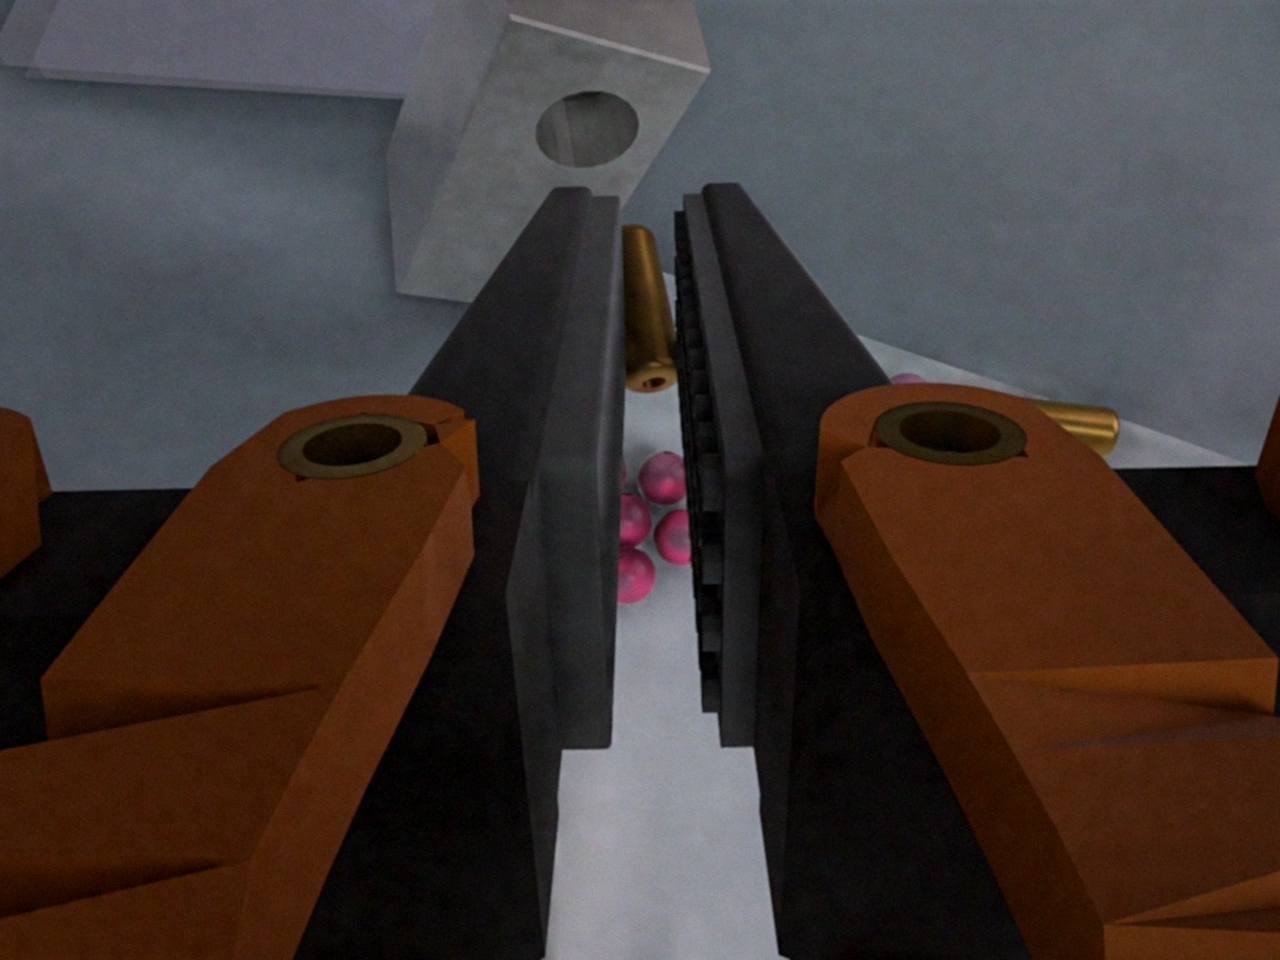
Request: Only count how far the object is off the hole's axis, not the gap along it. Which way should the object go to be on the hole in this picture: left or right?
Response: left
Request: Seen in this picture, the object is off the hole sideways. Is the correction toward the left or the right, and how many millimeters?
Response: Toward the left, 2 mm
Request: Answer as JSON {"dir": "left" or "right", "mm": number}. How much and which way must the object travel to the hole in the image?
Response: {"dir": "left", "mm": 2}
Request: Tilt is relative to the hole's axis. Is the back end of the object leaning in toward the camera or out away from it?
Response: away
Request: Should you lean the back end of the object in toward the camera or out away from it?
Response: toward
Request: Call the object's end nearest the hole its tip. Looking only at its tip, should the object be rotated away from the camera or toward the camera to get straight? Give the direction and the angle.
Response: Away from the camera, 4°
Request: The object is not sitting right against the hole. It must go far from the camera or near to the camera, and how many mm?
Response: Near to the camera, by 2 mm.
